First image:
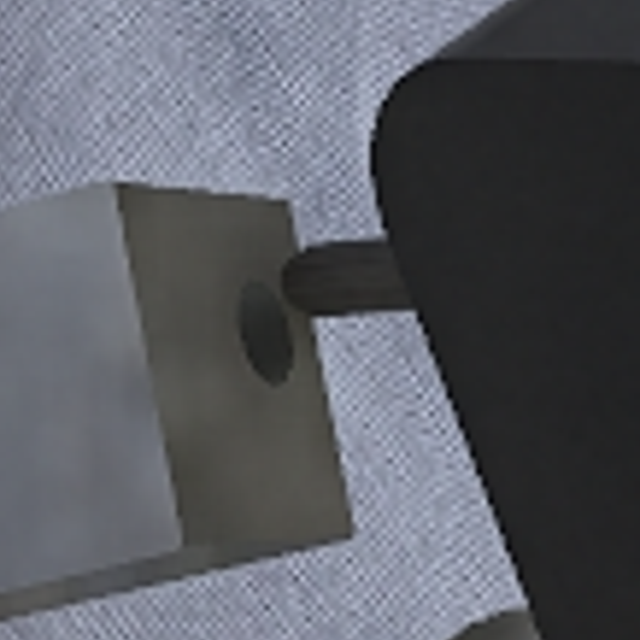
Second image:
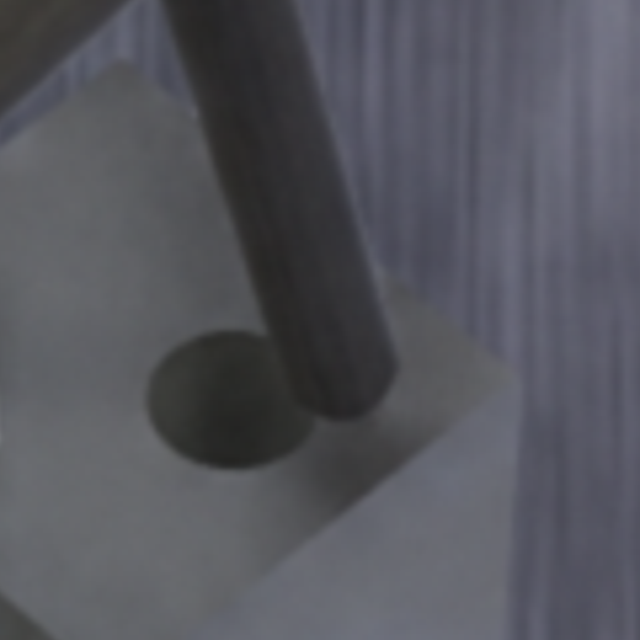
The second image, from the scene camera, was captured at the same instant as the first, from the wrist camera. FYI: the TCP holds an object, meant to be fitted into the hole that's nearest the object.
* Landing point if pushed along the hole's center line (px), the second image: (346, 405)
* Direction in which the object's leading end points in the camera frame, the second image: [0.23, 0.56, 0.79]
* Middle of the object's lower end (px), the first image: (295, 283)
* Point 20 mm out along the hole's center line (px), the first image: (570, 252)
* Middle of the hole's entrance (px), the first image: (265, 332)

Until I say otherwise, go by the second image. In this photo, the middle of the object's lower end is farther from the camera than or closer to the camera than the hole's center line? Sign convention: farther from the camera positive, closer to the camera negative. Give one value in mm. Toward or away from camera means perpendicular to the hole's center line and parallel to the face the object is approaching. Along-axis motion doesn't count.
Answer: 0
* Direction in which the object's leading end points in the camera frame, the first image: [-0.82, 0.07, 0.57]
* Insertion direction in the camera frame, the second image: [0.03, 0.58, 0.81]
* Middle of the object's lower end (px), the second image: (347, 389)

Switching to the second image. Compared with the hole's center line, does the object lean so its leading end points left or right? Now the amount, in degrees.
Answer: Right, 12°

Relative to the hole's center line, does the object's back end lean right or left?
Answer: Left
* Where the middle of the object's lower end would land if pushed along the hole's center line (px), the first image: (280, 287)
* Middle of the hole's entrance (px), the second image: (233, 400)

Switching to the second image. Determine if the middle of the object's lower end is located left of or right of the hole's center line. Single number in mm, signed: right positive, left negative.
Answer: 4

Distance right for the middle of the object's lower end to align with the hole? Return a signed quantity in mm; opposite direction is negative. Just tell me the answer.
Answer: -4

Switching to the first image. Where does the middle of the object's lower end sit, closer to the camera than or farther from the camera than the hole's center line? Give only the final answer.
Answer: Farther

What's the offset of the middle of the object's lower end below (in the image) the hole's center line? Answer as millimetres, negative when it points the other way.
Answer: -2

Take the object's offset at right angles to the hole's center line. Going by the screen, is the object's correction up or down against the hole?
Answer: The correction is down on the screen.
